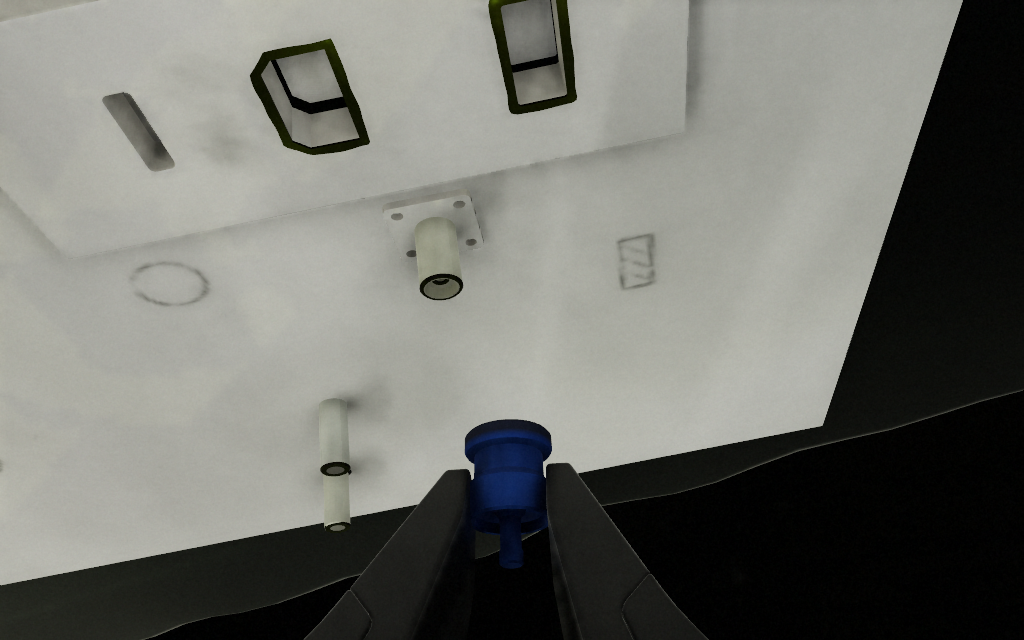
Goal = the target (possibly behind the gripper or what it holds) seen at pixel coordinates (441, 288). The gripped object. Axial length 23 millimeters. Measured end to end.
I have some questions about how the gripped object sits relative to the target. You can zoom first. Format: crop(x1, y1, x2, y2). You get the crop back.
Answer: crop(240, 90, 790, 640)
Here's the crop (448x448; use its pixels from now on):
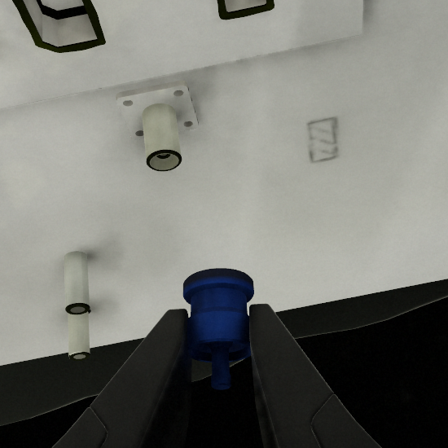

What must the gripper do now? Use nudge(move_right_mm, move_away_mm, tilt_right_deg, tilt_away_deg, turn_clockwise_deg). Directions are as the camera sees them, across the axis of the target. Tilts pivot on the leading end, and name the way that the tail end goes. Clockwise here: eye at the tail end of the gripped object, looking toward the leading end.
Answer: nudge(-8.2, 3.7, 7, -1, 0)
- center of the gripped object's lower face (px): (218,281)
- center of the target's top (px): (164,161)
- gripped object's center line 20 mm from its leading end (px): (220,374)
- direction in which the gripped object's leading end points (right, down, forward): [-0.02, -0.84, 0.54]
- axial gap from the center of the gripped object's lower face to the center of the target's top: 35.6 mm
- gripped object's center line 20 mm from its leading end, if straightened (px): (232,373)
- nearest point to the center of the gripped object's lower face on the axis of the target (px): (181,295)
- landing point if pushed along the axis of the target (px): (197,148)
